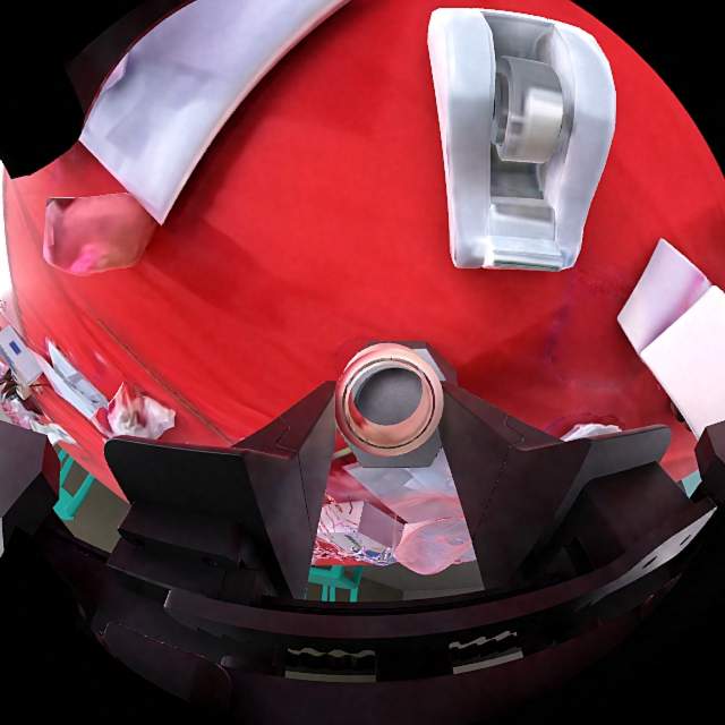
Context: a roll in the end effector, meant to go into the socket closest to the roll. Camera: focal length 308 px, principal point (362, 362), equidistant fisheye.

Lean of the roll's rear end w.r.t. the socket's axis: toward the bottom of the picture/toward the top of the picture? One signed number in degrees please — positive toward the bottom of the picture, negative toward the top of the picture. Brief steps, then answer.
Leading end at (387, 391)
10 mm back along its center line: (388, 398)
If it were straight, that would be at (384, 392)
The difference has a component of 5.8 px toward the bottom of the picture
At about 2.88 px/mm, that's 5.8 / 2.88 = 2.0 mm
Its rear end leans asin(2.0 / 10) = 12° that way, so its leading end points toward the top of the picture
Answer: 12

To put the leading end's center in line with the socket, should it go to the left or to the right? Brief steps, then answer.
Leading end at (387, 391), socket at (394, 410)
Gap along the axis ≈ 18.4 mm
Pushed straight in, it lands at (391, 388)
Its miss has a component of 3.1 px to the left
Scale that way ≈ 2.28 px/mm
Offset = 3.1 / 2.28 = 1.4 mm
Answer: Right

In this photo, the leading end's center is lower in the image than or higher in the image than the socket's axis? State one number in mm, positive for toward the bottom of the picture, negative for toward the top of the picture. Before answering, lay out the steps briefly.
Leading end at (387, 391), socket at (394, 410)
Gap along the axis ≈ 18.4 mm
Pushed straight in, it lands at (391, 388)
Its miss has a component of 21.2 px toward the top of the picture
Scale that way ≈ 2.27 px/mm
Offset = 21.2 / 2.27 = 9.3 mm
Answer: -9.3

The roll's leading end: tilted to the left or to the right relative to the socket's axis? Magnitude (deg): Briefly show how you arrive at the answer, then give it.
Leading end at (387, 391)
10 mm back along its center line: (388, 398)
If it were straight, that would be at (384, 392)
The difference has a component of 3.8 px to the right
At about 2.87 px/mm, that's 3.8 / 2.87 = 1.3 mm
Its rear end leans asin(1.3 / 10) = 7° that way, so its leading end points to the left
Answer: Left, 7°

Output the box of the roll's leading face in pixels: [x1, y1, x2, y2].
[340, 342, 434, 435]

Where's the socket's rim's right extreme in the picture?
(437, 410)

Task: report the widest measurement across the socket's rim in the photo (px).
85 px

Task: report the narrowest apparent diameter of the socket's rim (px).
83 px

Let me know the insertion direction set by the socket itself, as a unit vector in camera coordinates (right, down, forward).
[0.17, 0.04, 0.98]

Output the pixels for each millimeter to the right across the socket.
2.3
